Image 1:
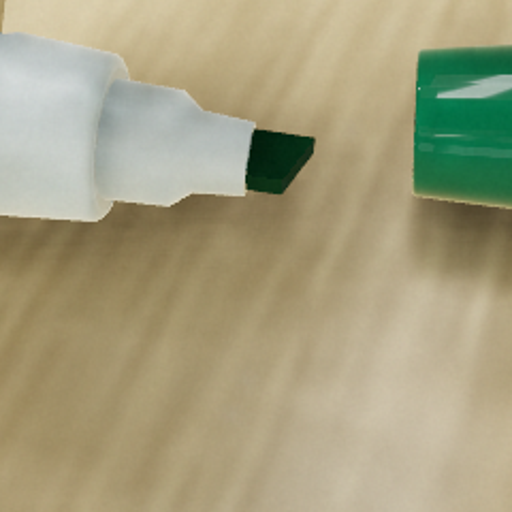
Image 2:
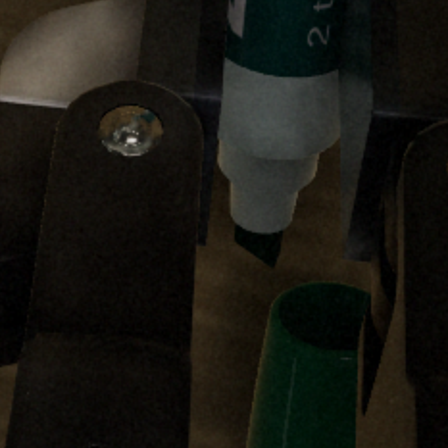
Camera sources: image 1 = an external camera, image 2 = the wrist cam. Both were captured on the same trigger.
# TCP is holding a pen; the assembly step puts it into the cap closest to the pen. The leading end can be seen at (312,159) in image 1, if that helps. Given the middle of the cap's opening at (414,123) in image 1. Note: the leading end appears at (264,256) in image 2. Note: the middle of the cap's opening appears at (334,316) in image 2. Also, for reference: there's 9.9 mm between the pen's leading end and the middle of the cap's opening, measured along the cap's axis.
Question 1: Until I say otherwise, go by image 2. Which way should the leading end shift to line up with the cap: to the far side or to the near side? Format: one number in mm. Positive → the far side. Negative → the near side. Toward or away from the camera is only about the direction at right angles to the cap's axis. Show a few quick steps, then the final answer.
Image 2: leading end at (264,256), cap at (334,316)
Image 1: leading end at (312,159), cap at (414,123)
Let g be the gap along the axis, d the offset away from image 2's camera, and s the offset to the right in image 2
s ≈ -8.9 mm
In image 2 it looks 5.5 mm out along the axis: 0.84 g + 0.55 d + 0.01 s = 5.5
In image 1 it looks 9.8 mm out along the axis: 1.0 g = 9.8
Solving: g = 9.8 mm, d = -4.8 mm
=> 4.8
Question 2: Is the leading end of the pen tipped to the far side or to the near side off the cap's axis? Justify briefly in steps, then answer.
Leading end at (264,256)
30 mm back along its center line: (291,36)
If it were straight, that would be at (285,17)
The difference has a component of 15.7 px to the near side
At about 3.68 px/mm, that's 15.7 / 3.68 = 4.3 mm
Its tail end leans asin(4.3 / 30) = 8° that way, so its leading end points to the far side
=> far side
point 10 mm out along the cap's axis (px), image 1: (321,119)
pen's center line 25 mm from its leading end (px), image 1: (51,120)
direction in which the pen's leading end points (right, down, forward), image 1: [0.99, 0.14, 0.09]
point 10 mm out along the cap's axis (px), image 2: (341,242)
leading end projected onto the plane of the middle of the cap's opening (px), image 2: (258,331)
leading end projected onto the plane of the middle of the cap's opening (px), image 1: (413,163)
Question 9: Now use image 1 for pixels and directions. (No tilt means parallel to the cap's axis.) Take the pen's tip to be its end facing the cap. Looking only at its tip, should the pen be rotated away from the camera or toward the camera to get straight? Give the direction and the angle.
Toward the camera, 5°
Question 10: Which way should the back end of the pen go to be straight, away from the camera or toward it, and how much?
Away from the camera, 5 degrees.
